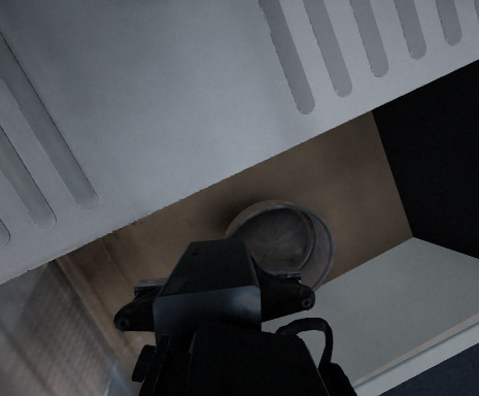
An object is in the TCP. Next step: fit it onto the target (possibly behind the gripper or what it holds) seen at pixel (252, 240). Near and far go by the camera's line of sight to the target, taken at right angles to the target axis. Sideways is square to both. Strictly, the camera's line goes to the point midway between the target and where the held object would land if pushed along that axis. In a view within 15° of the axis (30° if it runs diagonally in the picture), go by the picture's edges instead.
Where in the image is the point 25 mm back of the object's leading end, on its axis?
(277, 258)
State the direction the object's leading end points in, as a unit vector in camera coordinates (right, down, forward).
[-0.17, -0.29, 0.94]
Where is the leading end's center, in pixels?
(270, 243)
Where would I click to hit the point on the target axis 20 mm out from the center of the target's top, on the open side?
(255, 247)
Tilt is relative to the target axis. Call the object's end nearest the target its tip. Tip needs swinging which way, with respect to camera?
Away from the camera.
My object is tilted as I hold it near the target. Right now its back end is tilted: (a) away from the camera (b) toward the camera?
a
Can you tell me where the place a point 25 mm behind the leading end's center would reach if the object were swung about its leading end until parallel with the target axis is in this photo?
(276, 253)
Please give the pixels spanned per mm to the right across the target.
1.0
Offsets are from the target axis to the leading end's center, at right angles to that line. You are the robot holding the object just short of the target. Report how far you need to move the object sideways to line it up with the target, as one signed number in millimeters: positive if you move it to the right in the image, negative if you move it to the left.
-14.3 mm
